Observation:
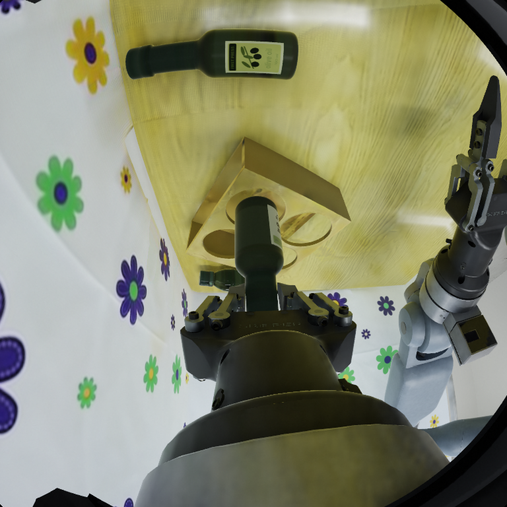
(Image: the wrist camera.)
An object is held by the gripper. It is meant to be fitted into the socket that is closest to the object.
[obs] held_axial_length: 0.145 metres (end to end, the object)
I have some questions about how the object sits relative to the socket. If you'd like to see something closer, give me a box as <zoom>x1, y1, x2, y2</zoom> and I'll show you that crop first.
<zoom>160, 150, 390, 380</zoom>
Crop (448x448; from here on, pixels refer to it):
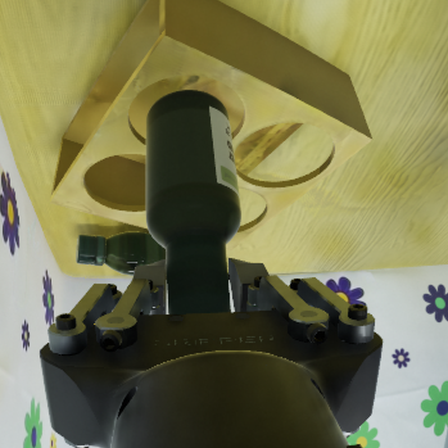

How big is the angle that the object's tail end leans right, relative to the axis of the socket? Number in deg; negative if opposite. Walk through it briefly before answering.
Leading end at (187, 114)
50 mm back along its center line: (191, 187)
If it were straight, that would be at (190, 185)
The difference has a component of 1.1 px right
At about 1.96 px/mm, that's 1.1 / 1.96 = 0.6 mm
Its tail end leans asin(0.6 / 50) = 1° that way, so its leading end points left
Final answer: 1

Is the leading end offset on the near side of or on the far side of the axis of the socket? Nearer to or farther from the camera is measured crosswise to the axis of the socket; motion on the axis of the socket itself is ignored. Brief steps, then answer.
Leading end at (187, 114), socket at (186, 119)
Gap along the axis ≈ 2.8 mm
Pushed straight in, it lands at (186, 111)
Its miss has a component of 8.0 px to the near side
Scale that way ≈ 1.18 px/mm
Offset = 8.0 / 1.18 = 6.8 mm
Final answer: Near side

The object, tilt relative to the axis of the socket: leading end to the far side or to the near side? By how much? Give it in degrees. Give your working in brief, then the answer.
If it were straight, the object would be seen about 46° from end-on
It's seen about 48° from end-on
Its tail end leans 48 - 46 = 2° to the far side, so its leading end points to the near side
Final answer: Near side, 2 degrees

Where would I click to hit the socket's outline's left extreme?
(127, 122)

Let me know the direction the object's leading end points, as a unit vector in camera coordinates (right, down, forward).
[-0.04, -0.85, 0.53]

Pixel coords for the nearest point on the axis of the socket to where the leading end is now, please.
(186, 122)
